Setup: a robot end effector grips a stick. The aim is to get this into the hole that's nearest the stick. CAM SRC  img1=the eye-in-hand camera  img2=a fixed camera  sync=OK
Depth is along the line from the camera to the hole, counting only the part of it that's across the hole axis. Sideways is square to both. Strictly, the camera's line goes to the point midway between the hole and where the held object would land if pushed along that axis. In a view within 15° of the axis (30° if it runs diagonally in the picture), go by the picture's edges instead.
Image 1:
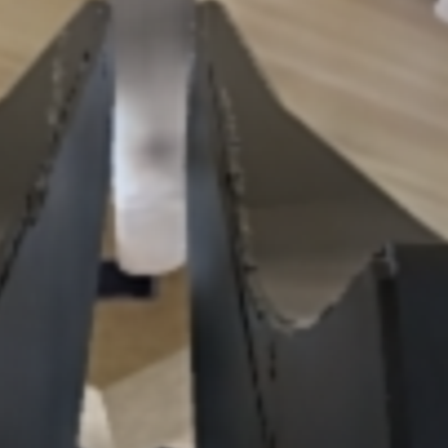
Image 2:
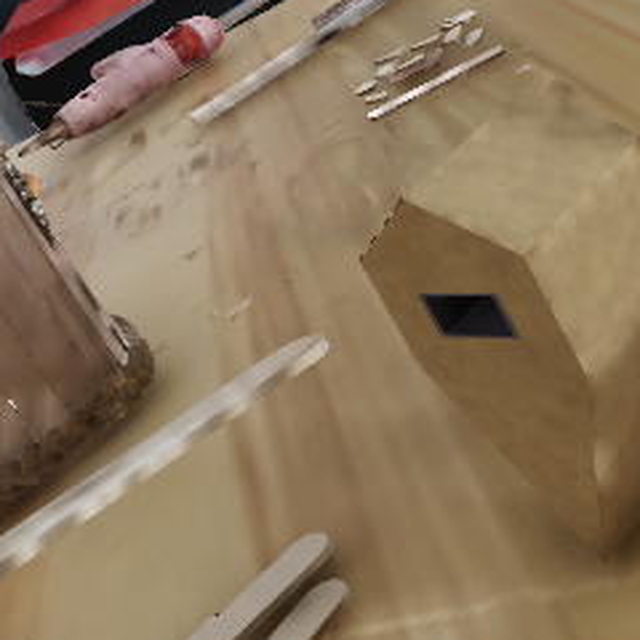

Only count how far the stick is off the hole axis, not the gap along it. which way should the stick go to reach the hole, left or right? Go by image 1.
left

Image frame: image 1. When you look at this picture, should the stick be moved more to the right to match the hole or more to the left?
left

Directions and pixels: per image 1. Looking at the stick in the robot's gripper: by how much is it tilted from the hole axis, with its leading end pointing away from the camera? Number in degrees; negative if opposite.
8

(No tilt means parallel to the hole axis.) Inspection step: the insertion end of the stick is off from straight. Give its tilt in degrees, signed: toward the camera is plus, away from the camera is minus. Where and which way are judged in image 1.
-8°

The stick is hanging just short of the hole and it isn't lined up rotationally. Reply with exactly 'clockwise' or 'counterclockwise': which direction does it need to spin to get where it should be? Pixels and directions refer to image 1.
clockwise

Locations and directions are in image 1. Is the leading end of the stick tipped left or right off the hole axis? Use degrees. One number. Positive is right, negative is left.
-3

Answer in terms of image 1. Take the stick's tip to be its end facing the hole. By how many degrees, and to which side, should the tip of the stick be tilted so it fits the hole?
3° to the right

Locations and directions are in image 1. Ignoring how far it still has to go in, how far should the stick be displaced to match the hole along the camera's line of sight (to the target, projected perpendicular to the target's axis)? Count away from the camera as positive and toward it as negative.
+10.8 mm

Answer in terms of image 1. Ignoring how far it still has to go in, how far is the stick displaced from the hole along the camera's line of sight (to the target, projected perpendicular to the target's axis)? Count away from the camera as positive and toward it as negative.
-10.8 mm
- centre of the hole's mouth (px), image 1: (105, 279)
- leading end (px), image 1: (151, 270)
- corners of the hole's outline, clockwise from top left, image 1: (61, 262), (151, 260), (150, 297), (58, 298)
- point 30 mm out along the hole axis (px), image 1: (83, 173)
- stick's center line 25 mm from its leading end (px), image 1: (151, 191)
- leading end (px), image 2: (320, 338)
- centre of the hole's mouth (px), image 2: (467, 315)
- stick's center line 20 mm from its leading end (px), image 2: (205, 417)
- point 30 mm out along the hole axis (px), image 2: (333, 454)
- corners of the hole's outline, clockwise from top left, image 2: (422, 296), (492, 296), (514, 336), (444, 334)
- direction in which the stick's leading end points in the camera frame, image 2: [0.66, -0.45, 0.60]
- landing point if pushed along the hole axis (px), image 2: (398, 265)
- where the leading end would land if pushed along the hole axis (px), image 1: (160, 327)

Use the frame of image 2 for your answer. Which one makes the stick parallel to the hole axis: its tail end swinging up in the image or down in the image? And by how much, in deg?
8° down

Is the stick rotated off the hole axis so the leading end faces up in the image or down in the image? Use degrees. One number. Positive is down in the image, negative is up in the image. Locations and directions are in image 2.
8
